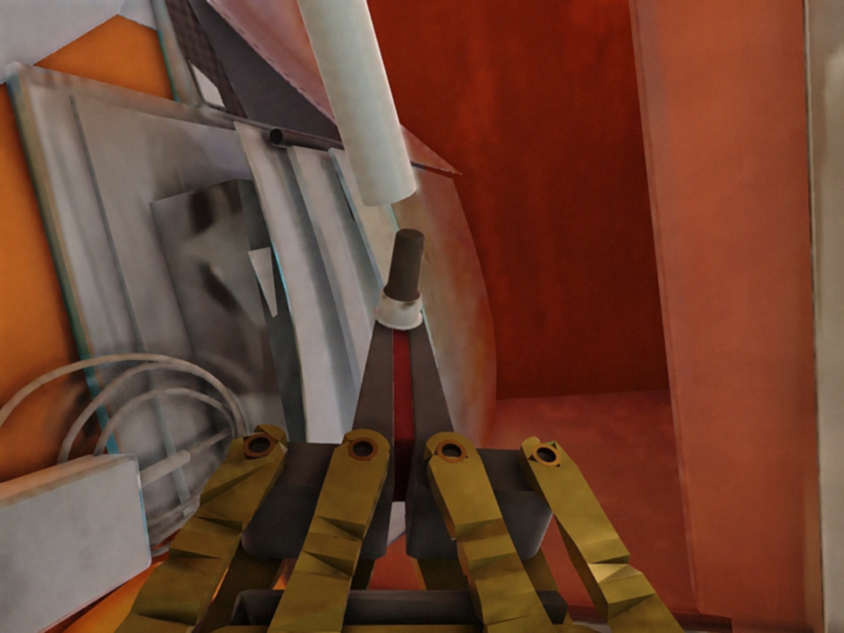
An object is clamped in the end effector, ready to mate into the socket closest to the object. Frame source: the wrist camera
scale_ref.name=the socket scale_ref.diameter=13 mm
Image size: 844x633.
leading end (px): (410, 233)
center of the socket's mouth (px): (389, 195)
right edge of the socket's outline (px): (413, 188)
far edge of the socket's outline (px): (388, 189)
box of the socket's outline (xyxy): [366, 186, 413, 205]
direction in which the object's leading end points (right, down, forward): [0.15, -0.84, -0.53]
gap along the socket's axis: 11.7 mm
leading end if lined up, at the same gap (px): (402, 236)
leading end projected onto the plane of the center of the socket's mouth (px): (398, 193)
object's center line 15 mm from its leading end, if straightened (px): (424, 280)
